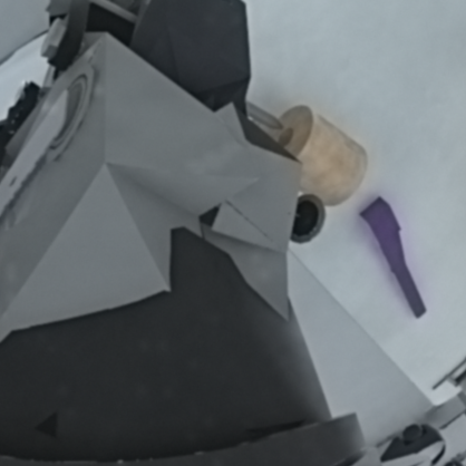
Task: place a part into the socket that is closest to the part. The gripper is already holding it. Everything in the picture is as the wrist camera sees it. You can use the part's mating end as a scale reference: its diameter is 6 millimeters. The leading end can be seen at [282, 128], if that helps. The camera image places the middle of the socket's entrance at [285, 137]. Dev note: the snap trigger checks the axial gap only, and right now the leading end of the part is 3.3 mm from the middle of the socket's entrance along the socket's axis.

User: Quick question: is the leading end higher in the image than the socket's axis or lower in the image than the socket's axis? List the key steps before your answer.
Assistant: Leading end at [282, 128], socket at [285, 137]
Gap along the axis ≈ 3.3 mm
Pushed straight in, it lands at [287, 131]
Its miss has a component of 6.2 px toward the top of the picture
Scale that way ≈ 2.14 px/mm
Offset = 6.2 / 2.14 = 2.9 mm
=> Higher
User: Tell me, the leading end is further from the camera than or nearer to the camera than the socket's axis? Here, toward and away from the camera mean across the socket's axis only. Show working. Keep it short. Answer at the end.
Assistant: Leading end at [282, 128], socket at [285, 137]
Gap along the axis ≈ 3.3 mm
Pushed straight in, it lands at [287, 131]
Its miss has a component of 2.1 px further from the camera
Scale that way ≈ 1.07 px/mm
Offset = 2.1 / 1.07 = 2.0 mm
=> Further
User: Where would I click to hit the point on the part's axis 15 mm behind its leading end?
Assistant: [259, 115]
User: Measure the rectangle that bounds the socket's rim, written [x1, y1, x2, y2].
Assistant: [277, 127, 293, 148]
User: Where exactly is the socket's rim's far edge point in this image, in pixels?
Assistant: [280, 134]
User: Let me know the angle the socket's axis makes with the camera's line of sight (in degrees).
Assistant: 58
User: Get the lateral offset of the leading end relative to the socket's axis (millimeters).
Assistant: 3.5
